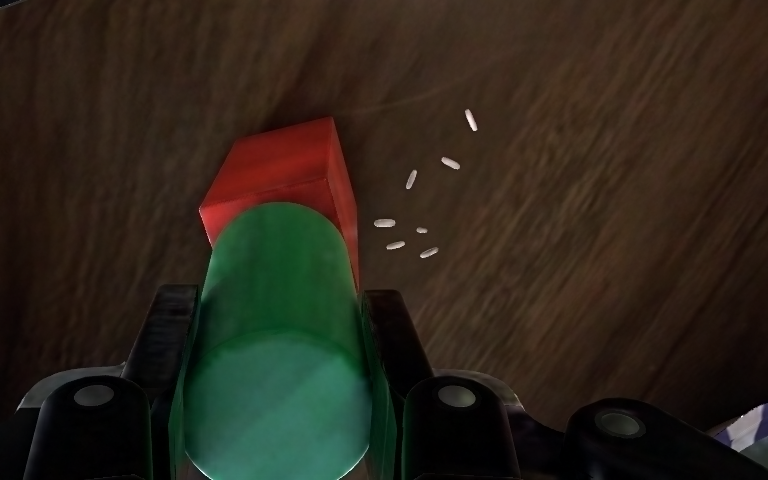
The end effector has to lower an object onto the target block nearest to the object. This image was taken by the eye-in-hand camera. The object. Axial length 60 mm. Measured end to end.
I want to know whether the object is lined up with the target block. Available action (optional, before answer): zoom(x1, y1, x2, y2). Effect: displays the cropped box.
zoom(50, 20, 510, 480)
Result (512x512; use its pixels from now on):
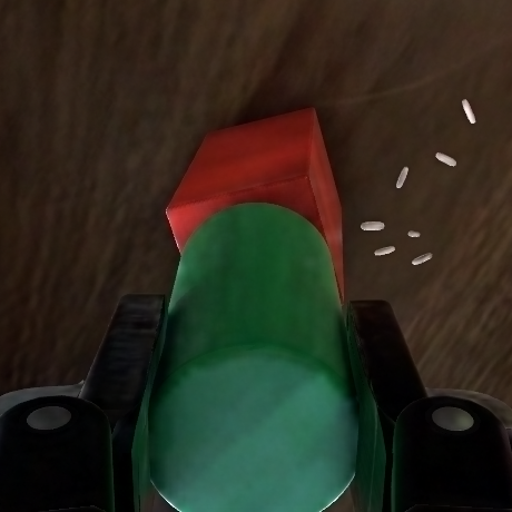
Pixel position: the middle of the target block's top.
[256, 259]
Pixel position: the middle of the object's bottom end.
[257, 271]
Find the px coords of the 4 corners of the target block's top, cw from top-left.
[163, 209], [308, 174], [345, 306], [208, 339]
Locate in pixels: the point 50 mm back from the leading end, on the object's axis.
[255, 411]
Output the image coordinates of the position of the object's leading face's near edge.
[271, 200]
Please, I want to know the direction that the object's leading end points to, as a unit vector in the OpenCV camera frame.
[-0.12, -0.36, 0.93]
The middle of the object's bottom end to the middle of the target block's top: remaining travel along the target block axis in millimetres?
5.8 mm
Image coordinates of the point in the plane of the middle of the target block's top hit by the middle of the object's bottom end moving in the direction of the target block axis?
[259, 260]
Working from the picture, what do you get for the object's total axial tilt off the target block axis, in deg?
4°
